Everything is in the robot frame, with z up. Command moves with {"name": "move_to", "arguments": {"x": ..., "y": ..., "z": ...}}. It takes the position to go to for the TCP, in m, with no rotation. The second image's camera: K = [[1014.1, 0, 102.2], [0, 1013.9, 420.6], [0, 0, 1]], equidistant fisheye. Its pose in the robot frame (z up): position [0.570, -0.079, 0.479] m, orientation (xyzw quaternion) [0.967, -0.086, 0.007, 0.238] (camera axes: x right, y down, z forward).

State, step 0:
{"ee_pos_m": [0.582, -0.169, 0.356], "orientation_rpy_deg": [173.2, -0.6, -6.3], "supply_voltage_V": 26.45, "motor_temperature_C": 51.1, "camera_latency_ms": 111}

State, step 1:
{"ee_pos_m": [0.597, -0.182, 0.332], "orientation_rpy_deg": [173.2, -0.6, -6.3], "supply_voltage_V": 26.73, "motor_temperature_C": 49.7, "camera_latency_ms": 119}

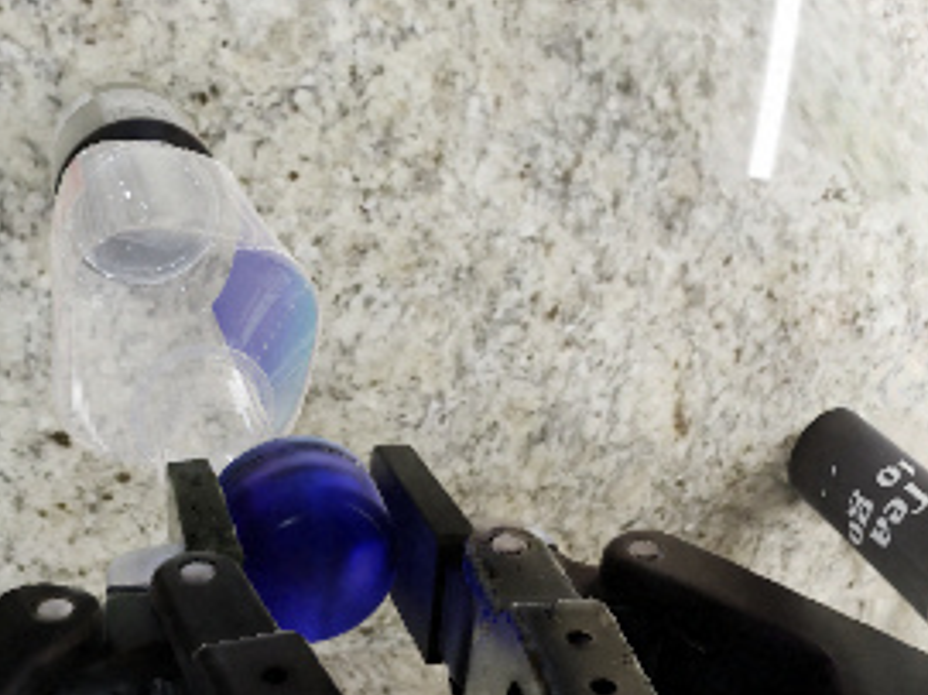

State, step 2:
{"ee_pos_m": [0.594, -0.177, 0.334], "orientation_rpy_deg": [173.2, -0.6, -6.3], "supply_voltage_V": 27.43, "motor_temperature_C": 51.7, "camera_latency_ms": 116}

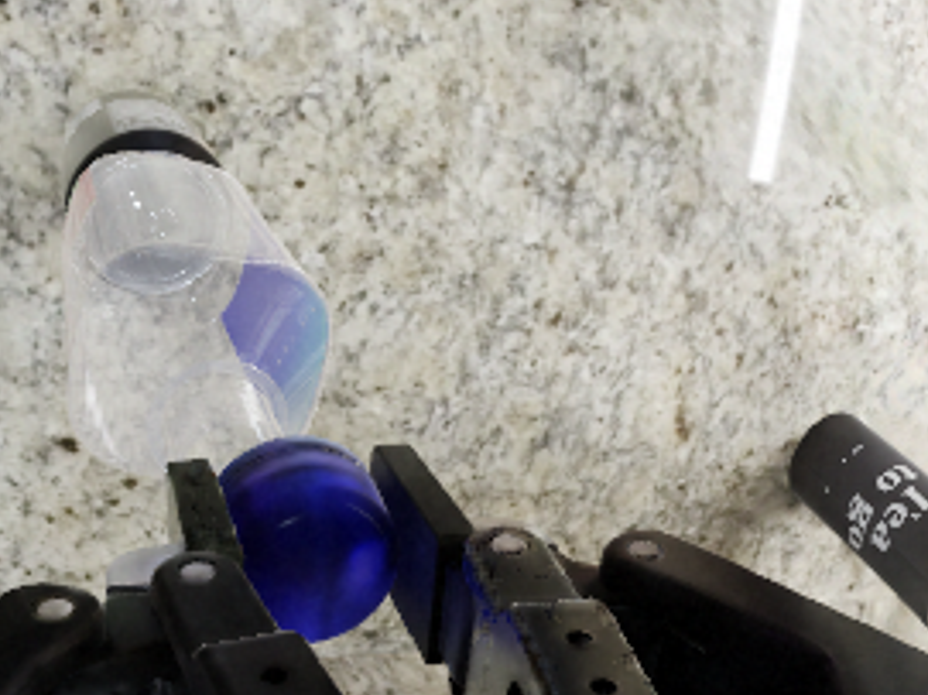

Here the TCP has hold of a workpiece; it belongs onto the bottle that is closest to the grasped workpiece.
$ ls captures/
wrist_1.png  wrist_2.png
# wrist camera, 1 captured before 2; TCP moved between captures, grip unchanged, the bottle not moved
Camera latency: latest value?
116 ms
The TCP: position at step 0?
[0.582, -0.169, 0.356]
